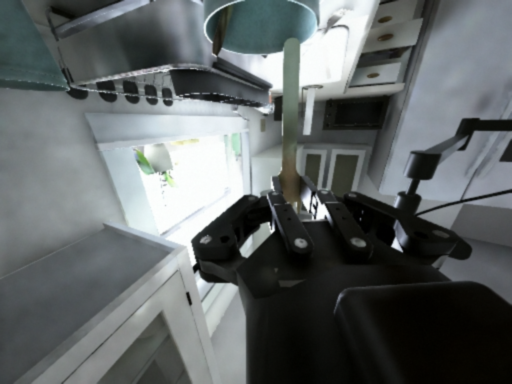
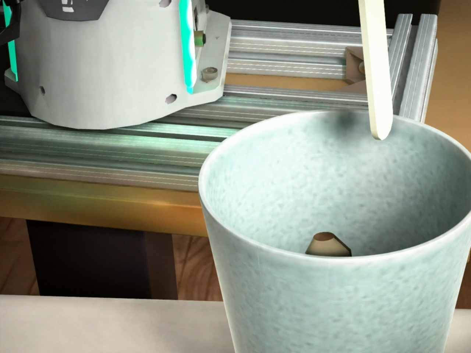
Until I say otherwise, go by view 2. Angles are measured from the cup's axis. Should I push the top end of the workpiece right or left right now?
Right
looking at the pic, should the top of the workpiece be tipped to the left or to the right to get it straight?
right
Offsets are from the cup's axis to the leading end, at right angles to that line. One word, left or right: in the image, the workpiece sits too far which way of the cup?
right
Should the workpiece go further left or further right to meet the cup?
left
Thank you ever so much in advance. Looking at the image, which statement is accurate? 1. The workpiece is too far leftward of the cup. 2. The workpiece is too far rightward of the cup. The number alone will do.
2
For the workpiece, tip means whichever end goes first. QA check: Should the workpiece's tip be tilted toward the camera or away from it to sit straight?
The tip should be tilted 3.3° away from the camera.
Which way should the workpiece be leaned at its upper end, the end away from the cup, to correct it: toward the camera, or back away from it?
Toward the camera
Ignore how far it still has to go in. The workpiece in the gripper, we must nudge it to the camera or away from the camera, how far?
To the camera, 22.3 mm.
